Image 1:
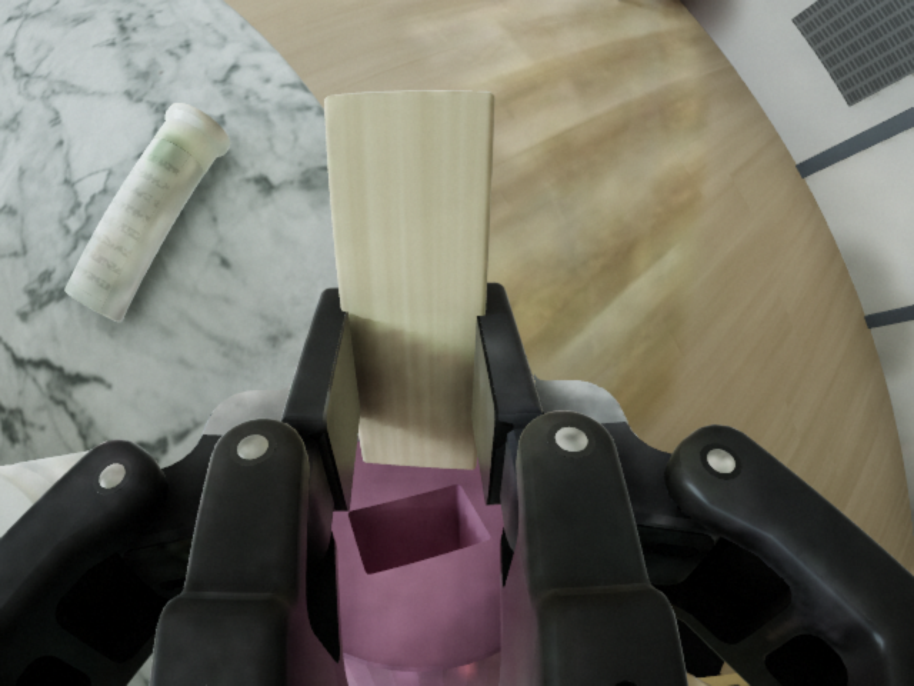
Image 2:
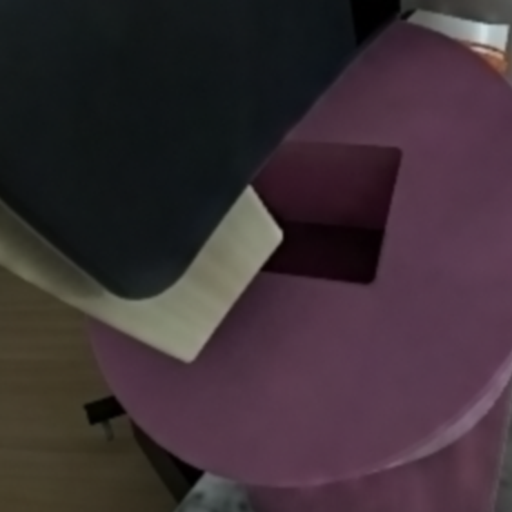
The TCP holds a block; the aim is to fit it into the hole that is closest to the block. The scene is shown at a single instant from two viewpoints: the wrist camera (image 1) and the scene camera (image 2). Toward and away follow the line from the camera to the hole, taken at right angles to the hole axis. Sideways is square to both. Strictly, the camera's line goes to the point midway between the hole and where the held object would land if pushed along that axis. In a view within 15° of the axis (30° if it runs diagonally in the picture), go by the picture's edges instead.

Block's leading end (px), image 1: (422, 443)
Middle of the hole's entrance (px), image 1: (417, 526)
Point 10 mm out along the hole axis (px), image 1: (414, 497)
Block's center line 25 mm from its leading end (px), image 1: (418, 352)
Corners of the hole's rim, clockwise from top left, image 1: (347, 511), (459, 483), (492, 538), (366, 575)
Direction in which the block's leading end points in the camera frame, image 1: [-0.02, 0.85, 0.53]
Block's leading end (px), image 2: (164, 240)
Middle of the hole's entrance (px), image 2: (284, 203)
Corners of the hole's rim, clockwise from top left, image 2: (217, 139), (404, 147), (373, 285), (176, 261)
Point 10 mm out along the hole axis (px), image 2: (255, 165)
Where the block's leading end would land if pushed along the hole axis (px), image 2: (223, 281)
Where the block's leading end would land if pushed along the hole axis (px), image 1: (424, 486)

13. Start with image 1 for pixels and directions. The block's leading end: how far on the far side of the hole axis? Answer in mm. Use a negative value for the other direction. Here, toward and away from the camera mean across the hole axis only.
13

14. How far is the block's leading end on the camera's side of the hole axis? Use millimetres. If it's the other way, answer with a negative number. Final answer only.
-13

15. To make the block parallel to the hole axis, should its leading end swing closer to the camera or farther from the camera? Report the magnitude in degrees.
4° closer

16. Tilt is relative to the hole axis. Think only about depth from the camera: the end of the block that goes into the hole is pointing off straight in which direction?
Away from the camera

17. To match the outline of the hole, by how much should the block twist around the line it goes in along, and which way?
Anticlockwise, 25°.
